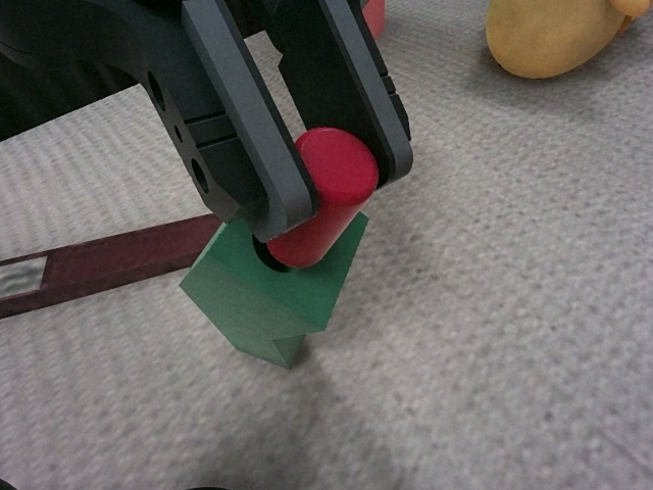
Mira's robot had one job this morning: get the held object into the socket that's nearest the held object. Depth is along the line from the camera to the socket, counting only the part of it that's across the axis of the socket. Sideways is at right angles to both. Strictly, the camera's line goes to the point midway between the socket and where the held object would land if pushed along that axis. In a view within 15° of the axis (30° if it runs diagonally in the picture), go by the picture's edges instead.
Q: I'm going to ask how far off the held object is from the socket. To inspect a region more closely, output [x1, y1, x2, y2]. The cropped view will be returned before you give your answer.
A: [210, 130, 430, 350]
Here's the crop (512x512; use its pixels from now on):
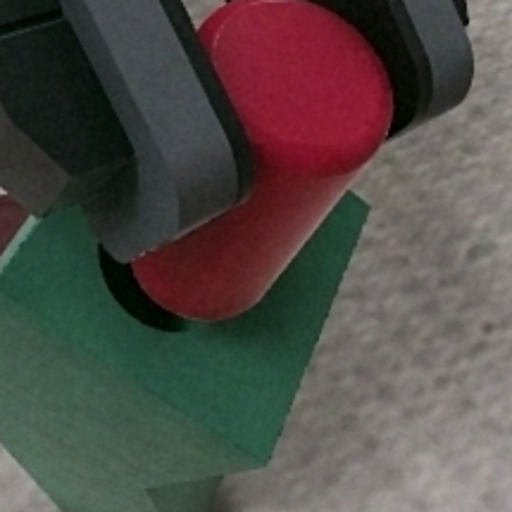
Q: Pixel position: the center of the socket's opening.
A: [170, 259]
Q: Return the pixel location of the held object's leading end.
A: [200, 255]
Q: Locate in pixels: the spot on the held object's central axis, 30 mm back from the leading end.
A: [281, 105]
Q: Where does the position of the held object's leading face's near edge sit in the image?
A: [144, 297]
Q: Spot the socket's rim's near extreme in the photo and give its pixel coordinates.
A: [114, 297]
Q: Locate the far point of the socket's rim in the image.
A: [221, 224]
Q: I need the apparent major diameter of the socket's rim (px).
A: 151 px
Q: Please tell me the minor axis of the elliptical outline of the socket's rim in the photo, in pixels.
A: 128 px
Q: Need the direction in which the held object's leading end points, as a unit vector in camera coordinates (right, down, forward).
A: [-0.31, 0.41, 0.86]
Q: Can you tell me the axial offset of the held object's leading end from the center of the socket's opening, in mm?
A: 5 mm
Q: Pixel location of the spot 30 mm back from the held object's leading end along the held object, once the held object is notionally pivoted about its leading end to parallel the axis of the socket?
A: [358, 149]
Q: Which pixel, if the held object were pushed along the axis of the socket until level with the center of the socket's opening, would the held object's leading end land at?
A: [180, 268]
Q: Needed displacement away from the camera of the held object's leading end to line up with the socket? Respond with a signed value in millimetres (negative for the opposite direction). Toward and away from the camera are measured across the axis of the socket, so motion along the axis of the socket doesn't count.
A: 0
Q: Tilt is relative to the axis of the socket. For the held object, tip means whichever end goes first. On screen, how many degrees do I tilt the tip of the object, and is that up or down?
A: 13°, up
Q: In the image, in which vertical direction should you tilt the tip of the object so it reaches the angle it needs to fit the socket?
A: Up
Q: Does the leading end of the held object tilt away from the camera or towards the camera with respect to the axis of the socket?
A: away
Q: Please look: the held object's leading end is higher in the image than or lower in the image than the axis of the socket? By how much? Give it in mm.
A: lower, 2 mm
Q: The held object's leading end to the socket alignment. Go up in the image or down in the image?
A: up
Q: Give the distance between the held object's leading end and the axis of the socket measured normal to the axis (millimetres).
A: 2 mm
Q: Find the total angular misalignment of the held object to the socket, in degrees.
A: 15°
